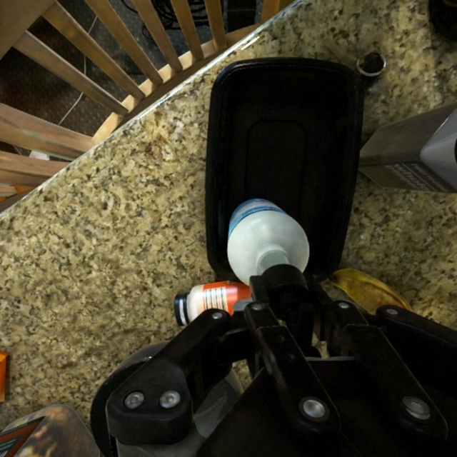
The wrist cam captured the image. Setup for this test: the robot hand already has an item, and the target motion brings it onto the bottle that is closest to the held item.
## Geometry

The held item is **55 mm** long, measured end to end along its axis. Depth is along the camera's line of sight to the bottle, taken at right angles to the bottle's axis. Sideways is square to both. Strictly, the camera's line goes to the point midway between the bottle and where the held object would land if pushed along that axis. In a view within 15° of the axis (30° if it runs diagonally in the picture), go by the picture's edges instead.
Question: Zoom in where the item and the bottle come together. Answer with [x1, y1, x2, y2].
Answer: [220, 260, 350, 390]
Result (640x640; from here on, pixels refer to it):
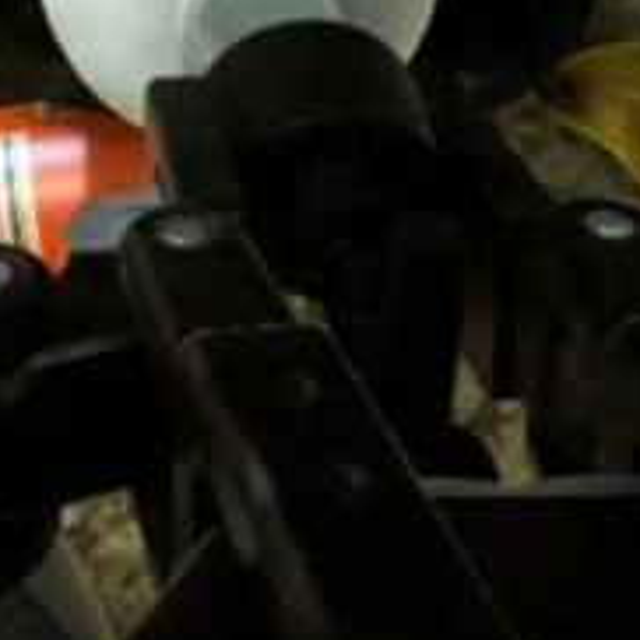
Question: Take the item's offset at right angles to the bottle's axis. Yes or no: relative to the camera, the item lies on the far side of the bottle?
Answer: Yes
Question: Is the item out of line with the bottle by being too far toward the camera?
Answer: No
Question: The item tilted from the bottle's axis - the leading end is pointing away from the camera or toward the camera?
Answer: Toward
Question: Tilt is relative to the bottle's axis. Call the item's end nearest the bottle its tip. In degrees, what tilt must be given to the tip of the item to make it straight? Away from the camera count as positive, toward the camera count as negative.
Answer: +16°
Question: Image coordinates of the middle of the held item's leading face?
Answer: (301, 105)
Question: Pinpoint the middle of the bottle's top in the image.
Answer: (269, 32)
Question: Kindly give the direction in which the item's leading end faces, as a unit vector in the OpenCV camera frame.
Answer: [-0.01, -0.48, 0.88]
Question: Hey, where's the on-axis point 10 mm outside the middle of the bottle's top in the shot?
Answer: (280, 58)
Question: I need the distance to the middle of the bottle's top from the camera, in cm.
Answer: 18.5 cm
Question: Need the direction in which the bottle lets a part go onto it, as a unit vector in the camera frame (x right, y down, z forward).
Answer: [0.02, -0.20, 0.98]
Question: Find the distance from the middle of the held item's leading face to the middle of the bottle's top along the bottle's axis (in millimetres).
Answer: 17 mm
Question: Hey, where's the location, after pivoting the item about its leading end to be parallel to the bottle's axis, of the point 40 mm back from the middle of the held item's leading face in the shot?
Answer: (375, 268)
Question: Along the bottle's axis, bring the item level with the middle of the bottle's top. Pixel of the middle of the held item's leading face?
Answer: (279, 56)
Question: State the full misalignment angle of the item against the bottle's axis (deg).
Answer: 17°
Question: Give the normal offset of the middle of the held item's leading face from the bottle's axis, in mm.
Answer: 4 mm
